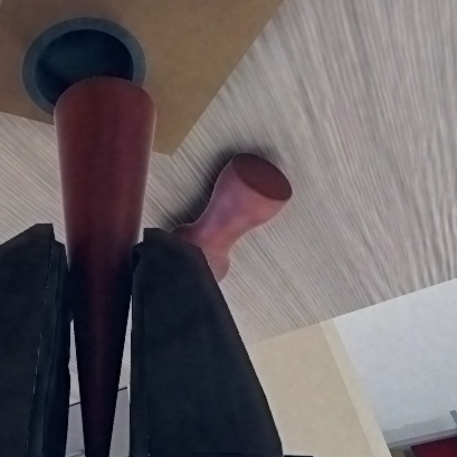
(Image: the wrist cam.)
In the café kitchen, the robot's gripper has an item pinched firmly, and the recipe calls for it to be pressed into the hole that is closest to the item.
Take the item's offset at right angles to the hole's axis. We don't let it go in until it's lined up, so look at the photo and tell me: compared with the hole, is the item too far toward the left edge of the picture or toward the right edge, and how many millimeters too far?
Toward the right edge, 4 mm
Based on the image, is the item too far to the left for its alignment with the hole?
No
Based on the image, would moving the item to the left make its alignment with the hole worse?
No
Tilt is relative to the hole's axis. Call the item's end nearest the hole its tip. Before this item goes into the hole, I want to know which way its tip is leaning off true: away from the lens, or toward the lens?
Toward the lens
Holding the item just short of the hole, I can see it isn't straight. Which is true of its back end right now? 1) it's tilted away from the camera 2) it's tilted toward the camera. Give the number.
1
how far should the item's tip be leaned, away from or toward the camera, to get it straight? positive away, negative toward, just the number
+3°
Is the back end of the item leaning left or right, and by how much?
Left, 6°
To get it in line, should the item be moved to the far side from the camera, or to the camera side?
To the camera side, 1 mm.
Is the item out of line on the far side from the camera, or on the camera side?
On the far side from the camera, 1 mm.
